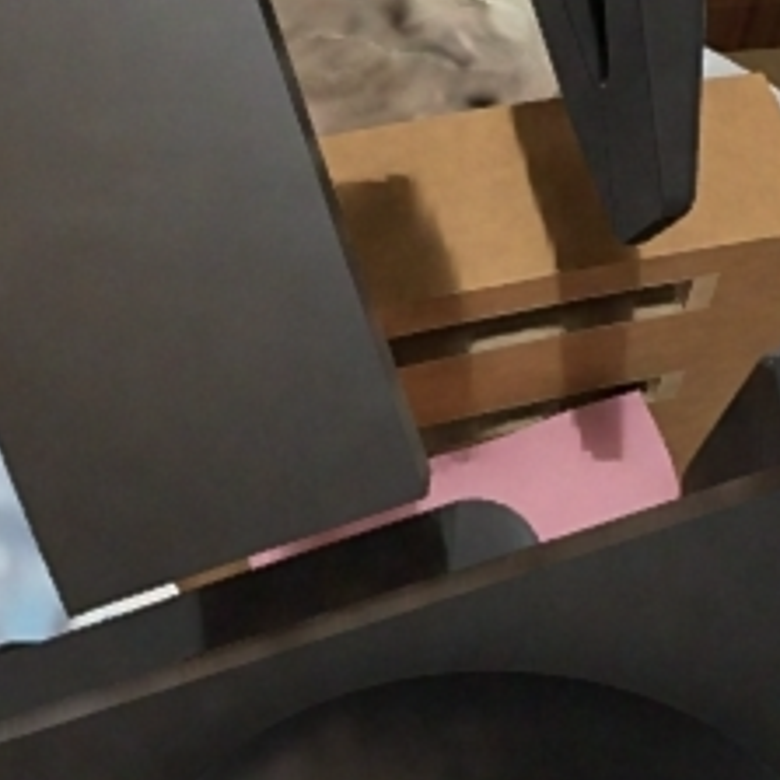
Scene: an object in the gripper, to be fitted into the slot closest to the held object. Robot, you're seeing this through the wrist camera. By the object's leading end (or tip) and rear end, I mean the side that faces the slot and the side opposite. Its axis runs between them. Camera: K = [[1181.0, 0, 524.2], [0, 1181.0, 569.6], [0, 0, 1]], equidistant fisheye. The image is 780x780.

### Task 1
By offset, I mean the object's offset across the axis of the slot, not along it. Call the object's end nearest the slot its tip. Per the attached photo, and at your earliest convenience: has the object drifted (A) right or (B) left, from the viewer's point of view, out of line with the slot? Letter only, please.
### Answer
B
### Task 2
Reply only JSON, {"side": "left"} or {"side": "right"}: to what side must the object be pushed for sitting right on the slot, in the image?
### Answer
{"side": "right"}
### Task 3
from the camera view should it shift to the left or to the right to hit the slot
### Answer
to the right
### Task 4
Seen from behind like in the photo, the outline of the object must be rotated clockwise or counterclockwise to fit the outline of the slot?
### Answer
clockwise
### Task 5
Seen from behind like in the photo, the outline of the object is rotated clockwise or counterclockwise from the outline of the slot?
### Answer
counterclockwise
